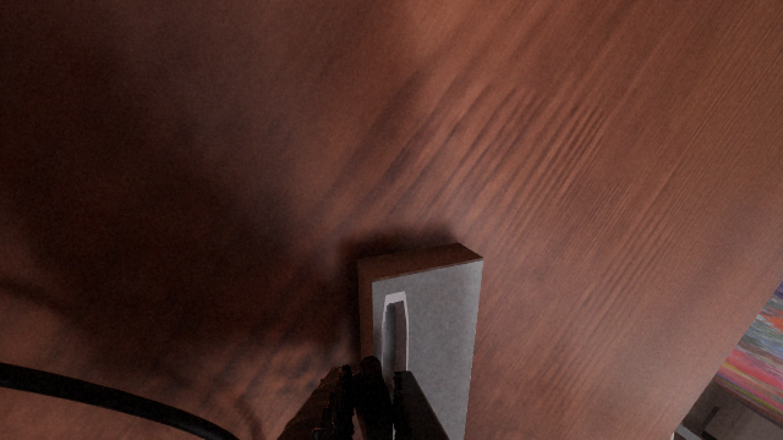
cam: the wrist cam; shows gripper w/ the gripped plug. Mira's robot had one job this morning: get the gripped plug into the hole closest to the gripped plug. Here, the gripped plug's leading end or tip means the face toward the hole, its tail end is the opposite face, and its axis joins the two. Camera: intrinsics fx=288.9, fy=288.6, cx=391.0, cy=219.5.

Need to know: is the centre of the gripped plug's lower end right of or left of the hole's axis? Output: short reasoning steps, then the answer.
Leading end at [364, 384], hole at [395, 357]
Gap along the axis ≈ 4.2 mm
Pushed straight in, it lands at [360, 374]
Its miss has a component of 38.5 px left
Scale that way ≈ 3.08 px/mm
Offset = 38.5 / 3.08 = 12.5 mm
Final answer: Left
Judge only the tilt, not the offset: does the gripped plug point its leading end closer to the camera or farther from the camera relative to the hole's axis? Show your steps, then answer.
If it were straight, the gripped plug would be seen about 49° from end-on
It's seen about 61° from end-on
Its tail end leans 61 - 49 = 12° farther from the camera, so its leading end points closer to the camera
Final answer: Closer
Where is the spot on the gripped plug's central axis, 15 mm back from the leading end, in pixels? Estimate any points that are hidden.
[381, 434]
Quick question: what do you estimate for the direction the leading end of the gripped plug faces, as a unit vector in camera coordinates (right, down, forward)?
[-0.38, -0.48, 0.79]
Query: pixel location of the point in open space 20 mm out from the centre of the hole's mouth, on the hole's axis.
[422, 407]
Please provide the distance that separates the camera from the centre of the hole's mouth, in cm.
11.0 cm
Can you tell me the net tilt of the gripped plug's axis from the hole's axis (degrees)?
12°
